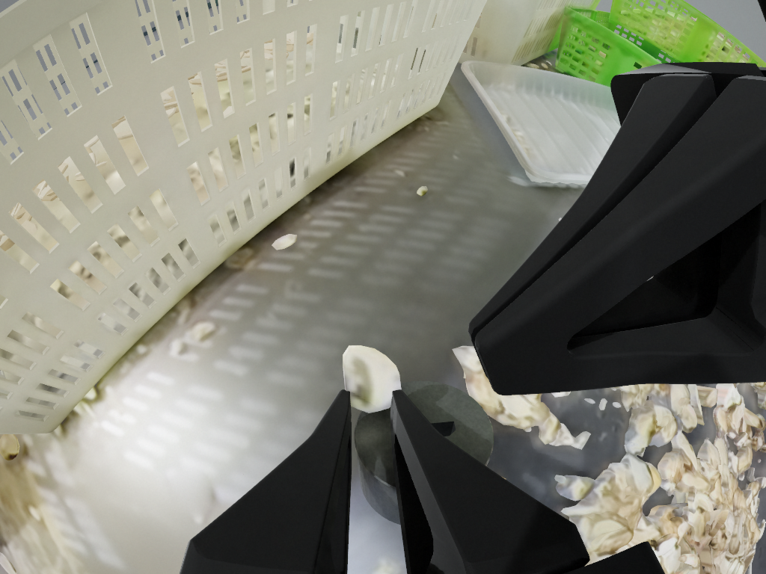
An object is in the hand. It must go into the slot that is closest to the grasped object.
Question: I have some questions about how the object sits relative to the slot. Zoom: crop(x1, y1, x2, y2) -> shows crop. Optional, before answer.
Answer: crop(270, 260, 560, 550)
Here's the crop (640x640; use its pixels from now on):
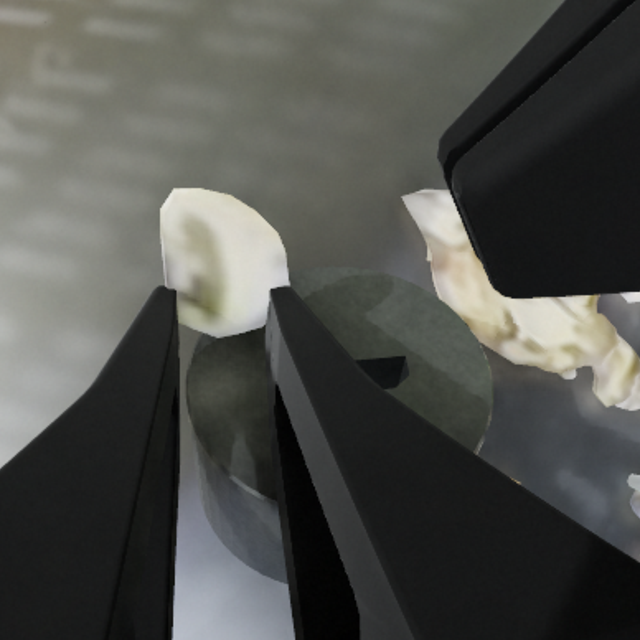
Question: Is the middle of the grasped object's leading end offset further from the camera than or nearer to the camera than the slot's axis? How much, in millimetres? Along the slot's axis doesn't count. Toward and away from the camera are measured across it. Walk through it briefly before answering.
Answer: Leading end at [237, 331], slot at [341, 377]
Gap along the axis ≈ 7.9 mm
Pushed straight in, it lands at [238, 360]
Its miss has a component of 12.3 px further from the camera
Scale that way ≈ 5.06 px/mm
Offset = 12.3 / 5.06 = 2.4 mm
So: further, 2.4 mm
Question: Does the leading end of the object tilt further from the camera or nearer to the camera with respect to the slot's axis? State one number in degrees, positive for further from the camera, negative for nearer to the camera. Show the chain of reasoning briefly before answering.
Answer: Leading end at [237, 331]
30 mm back along its center line: [205, 196]
If it were straight, that would be at [232, 189]
The difference has a component of 6.8 px nearer to the camera
At about 5.38 px/mm, that's 6.8 / 5.38 = 1.3 mm
Its rear end leans asin(1.3 / 30) = 2° that way, so its leading end points further from the camera
So: +2
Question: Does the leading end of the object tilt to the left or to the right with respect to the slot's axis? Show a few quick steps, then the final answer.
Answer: Leading end at [237, 331]
30 mm back along its center line: [205, 196]
If it were straight, that would be at [232, 189]
The difference has a component of 26.8 px to the left
At about 7.85 px/mm, that's 26.8 / 7.85 = 3.4 mm
Its rear end leans asin(3.4 / 30) = 7° that way, so its leading end points to the right
So: right
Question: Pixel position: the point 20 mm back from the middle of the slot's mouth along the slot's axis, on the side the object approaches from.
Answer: [352, 299]
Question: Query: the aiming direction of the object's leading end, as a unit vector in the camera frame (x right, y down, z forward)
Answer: [0.12, 0.82, 0.57]
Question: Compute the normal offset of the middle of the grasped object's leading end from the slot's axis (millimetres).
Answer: 16.8 mm
